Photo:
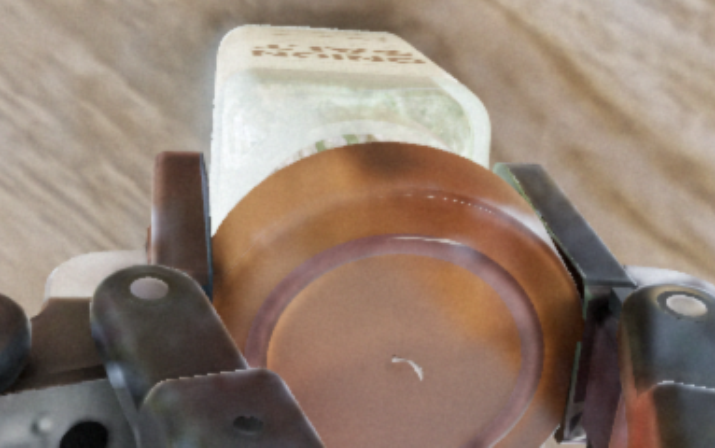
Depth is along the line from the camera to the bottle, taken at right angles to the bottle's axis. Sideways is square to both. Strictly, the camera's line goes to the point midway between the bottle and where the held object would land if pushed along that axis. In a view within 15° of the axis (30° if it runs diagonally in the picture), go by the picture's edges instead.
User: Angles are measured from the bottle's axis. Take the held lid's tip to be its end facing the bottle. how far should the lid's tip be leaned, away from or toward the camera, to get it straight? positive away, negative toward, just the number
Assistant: +15°

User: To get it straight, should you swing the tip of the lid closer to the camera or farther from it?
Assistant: farther

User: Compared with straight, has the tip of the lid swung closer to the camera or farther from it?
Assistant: closer
